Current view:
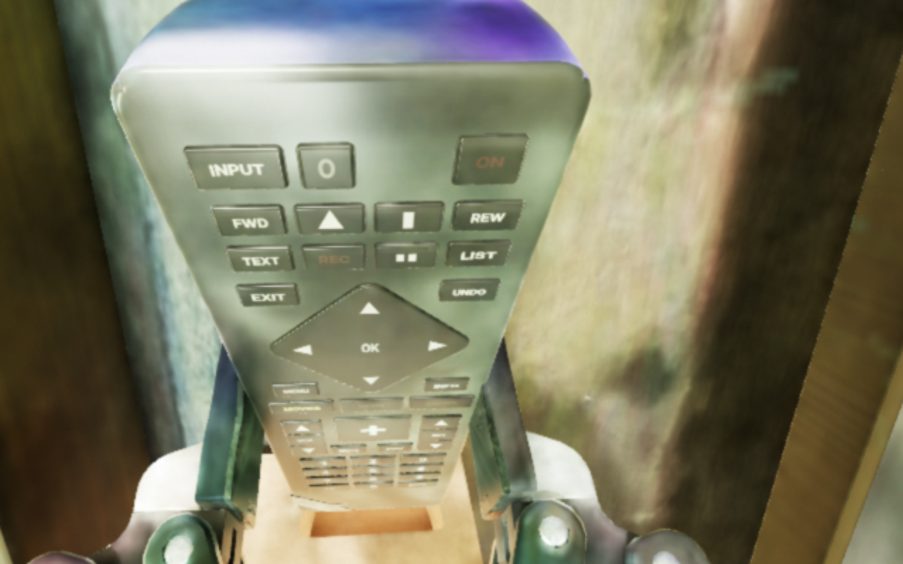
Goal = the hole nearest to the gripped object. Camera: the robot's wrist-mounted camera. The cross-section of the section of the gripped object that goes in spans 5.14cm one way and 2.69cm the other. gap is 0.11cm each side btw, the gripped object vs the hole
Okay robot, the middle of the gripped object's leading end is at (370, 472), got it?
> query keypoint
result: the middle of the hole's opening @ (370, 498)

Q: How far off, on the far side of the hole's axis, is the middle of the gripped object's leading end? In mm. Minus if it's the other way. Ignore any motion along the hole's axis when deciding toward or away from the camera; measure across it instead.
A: 0
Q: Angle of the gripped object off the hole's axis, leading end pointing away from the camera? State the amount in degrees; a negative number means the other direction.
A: 16
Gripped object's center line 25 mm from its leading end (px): (369, 448)
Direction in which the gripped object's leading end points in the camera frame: [-0.01, 0.61, 0.79]
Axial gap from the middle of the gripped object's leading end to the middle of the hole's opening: 17 mm
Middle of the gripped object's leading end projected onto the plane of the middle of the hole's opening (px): (371, 498)
